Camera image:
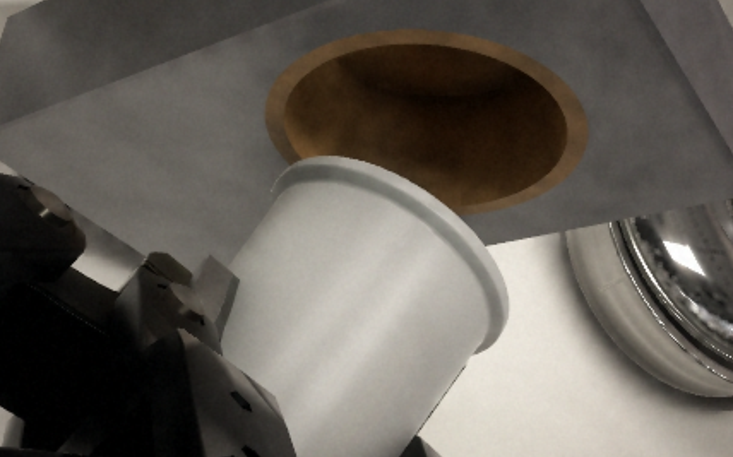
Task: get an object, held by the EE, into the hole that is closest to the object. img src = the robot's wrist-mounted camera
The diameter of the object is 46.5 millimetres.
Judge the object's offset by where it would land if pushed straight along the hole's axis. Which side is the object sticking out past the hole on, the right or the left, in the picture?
left

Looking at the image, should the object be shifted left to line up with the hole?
No

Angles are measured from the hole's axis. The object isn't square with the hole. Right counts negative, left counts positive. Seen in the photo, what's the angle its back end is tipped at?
25°

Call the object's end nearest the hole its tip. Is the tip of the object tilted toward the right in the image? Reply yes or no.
yes

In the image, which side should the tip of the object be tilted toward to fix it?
Left

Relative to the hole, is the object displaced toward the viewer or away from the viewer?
Away from the viewer

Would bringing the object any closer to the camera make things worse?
No

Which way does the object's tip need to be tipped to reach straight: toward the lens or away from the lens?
Toward the lens, by 7°.
